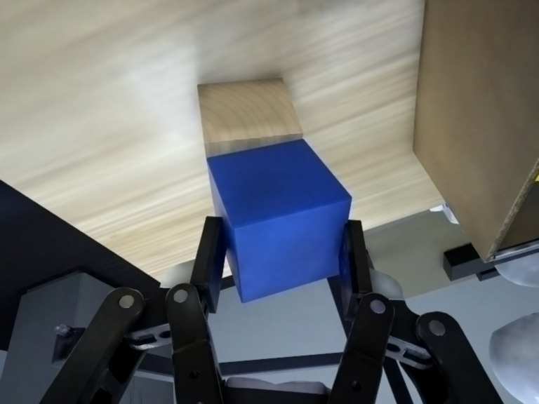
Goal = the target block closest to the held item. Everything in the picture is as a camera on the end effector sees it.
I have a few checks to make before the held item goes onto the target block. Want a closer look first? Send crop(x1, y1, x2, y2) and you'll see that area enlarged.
crop(140, 80, 410, 350)
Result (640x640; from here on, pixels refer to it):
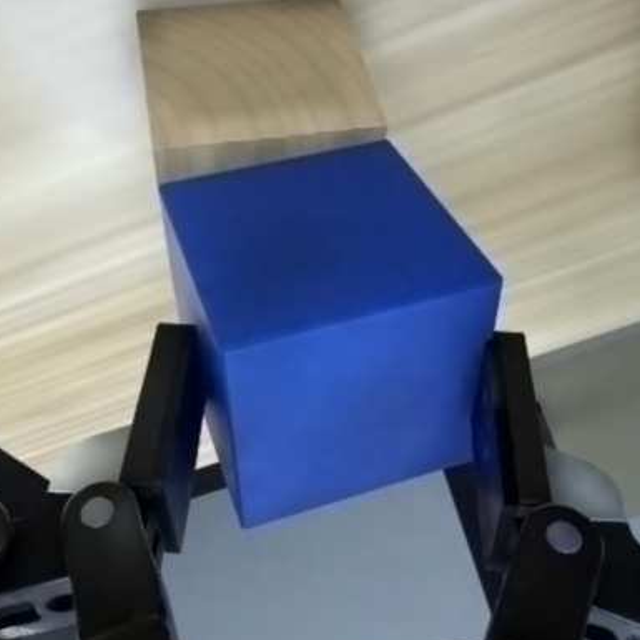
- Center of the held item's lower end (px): (281, 254)
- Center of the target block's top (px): (272, 218)
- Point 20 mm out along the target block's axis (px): (288, 284)
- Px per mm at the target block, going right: 4.2
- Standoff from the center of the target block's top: 10.9 mm
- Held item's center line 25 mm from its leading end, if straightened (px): (301, 343)
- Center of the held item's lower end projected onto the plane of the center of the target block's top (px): (273, 220)
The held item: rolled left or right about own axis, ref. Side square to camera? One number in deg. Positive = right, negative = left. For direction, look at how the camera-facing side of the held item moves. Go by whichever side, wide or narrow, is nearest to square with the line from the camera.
19
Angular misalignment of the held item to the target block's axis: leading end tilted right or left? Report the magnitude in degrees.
10 degrees left
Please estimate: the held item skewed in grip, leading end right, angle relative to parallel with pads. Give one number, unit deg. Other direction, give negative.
-23
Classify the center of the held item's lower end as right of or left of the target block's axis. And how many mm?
0.0 mm
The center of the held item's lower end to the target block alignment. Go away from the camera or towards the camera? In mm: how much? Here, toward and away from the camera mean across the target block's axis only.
0.4 mm towards
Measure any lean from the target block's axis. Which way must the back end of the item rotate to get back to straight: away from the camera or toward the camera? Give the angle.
Away from the camera, 10°
